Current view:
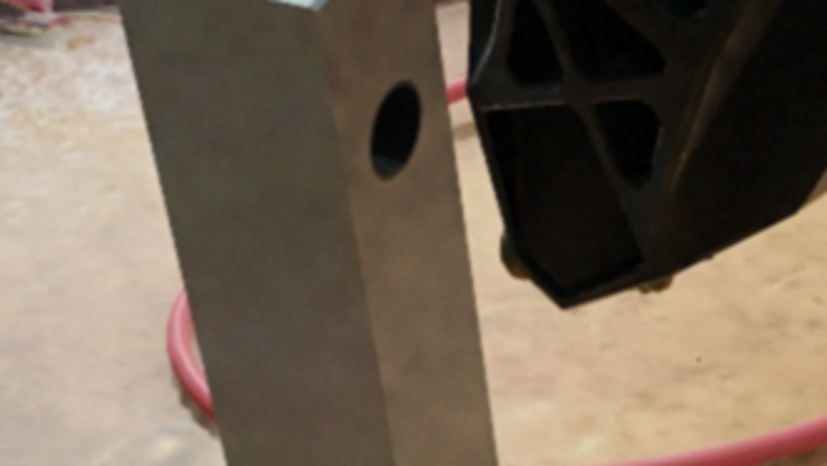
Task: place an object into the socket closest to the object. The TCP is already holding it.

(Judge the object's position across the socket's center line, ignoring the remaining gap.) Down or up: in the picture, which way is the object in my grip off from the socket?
down
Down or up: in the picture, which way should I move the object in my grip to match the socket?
up
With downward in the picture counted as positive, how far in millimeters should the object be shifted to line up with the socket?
-5.9 mm
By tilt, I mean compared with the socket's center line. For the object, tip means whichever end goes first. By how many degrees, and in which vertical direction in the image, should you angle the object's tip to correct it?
2° up
